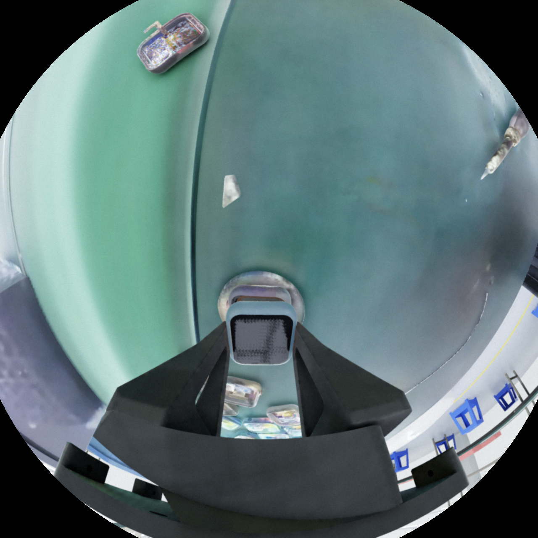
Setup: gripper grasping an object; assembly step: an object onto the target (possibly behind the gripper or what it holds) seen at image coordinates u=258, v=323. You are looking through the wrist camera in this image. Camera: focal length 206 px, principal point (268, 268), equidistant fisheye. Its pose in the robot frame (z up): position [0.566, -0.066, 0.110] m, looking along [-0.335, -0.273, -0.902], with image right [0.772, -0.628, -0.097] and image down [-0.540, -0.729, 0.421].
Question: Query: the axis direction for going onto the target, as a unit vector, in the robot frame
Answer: [0.00, 0.00, -1.00]
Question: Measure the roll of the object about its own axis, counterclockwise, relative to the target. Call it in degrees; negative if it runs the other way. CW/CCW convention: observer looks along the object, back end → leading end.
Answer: -3
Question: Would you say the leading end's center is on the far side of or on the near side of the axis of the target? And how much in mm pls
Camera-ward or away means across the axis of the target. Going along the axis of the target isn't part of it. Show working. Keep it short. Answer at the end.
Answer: Leading end at (261, 331), target at (258, 323)
Gap along the axis ≈ 7.0 mm
Pushed straight on, it lands at (262, 323)
Its miss has a component of 0.6 px to the near side
Scale that way ≈ 1.25 px/mm
Offset = 0.6 / 1.25 = 0.5 mm
Answer: 0.5 mm to the near side
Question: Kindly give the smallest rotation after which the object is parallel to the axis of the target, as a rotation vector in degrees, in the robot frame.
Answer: [-5, -6, 0]
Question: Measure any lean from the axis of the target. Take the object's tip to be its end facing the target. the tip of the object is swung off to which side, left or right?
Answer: left
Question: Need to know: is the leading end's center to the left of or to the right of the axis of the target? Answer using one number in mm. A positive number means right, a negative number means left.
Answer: 2.2
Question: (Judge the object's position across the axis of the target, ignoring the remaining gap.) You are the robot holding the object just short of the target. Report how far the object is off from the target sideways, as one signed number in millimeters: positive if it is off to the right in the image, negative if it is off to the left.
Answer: +2.2 mm
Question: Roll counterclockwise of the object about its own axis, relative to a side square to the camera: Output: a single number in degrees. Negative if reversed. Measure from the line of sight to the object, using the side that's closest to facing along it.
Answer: -1
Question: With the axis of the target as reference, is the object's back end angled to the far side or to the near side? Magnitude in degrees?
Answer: 1 deg to the near side
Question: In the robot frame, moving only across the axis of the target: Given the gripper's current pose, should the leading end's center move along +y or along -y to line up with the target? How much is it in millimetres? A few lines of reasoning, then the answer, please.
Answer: Move right ≈ -2.2 mm, along [0.66, -0.76, 0.00]
Move to the far side ≈ 0.5 mm, along [-0.76, -0.66, 0.00]
y: -2.2 × -0.76 + 0.5 × -0.66 = 1.3 mm
Answer: 1.3 mm +y
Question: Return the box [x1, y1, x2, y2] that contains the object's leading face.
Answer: [226, 299, 297, 355]
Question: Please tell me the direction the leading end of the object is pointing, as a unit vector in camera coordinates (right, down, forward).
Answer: [-0.04, -0.42, 0.91]
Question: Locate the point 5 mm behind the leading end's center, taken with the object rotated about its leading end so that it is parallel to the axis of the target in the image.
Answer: (260, 337)
